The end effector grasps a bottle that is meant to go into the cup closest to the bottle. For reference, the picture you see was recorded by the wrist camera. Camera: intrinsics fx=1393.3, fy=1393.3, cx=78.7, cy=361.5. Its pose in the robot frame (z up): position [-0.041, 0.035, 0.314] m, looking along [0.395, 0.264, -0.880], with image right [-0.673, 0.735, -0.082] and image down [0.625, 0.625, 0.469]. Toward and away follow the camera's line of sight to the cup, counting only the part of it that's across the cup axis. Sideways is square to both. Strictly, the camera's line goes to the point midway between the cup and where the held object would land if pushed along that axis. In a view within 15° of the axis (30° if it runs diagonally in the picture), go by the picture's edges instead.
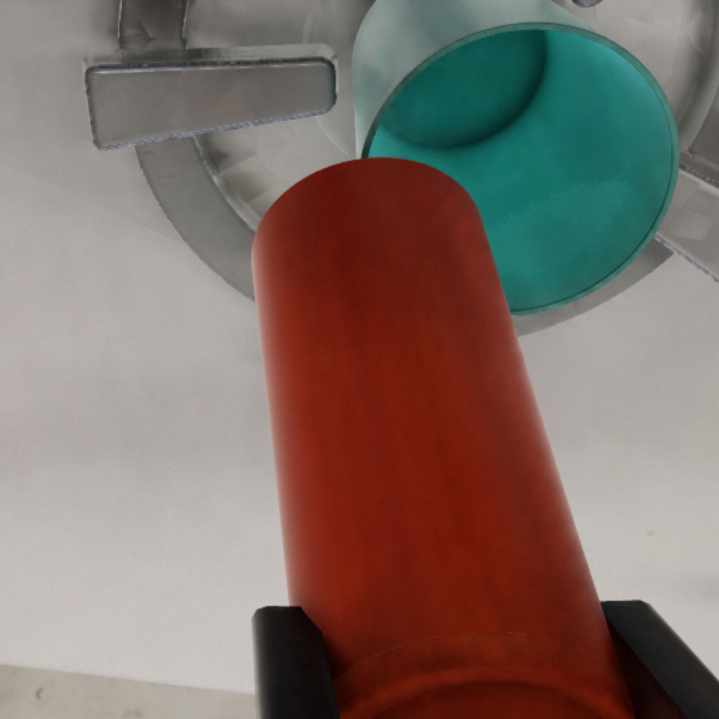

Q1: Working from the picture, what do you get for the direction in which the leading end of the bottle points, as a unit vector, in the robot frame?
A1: [-0.16, -0.24, -0.96]
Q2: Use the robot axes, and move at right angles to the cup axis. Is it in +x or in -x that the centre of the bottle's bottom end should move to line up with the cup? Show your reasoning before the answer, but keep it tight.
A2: Move right ≈ 24.3 mm, along [-0.93, 0.37, 0.00]
Move away from the camera ≈ 2.1 mm, along [0.37, 0.93, 0.00]
x: 24.3 × -0.93 + 2.1 × 0.37 = -21.8 mm
Answer: -x
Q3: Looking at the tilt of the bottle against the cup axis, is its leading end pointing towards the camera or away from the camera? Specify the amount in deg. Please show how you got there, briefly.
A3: Leading end at [365, 249]
50 mm back along its center line: [419, 504]
If it were straight, that would be at [407, 415]
The difference has a component of 97.4 px away from the camera
At about 6.97 px/mm, that's 97.4 / 6.97 = 14.0 mm
Its tail end leans asin(14.0 / 50) = 16° that way, so its leading end points towards the camera
Answer: towards, 16°
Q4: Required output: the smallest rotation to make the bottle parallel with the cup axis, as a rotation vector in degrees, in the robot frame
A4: [14, -9, 0]
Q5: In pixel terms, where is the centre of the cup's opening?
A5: [516, 177]
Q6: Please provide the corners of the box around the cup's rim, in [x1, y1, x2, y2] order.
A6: [365, 29, 672, 311]
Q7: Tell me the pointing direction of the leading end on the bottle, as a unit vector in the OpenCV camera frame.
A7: [0.01, -0.70, 0.72]
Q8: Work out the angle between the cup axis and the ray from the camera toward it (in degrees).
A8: 24°
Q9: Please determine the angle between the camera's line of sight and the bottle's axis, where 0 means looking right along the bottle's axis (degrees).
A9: 41°
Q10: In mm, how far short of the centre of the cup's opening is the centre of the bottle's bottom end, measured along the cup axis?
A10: 9.3 mm
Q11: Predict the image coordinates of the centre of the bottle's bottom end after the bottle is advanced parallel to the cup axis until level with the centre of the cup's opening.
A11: [360, 225]
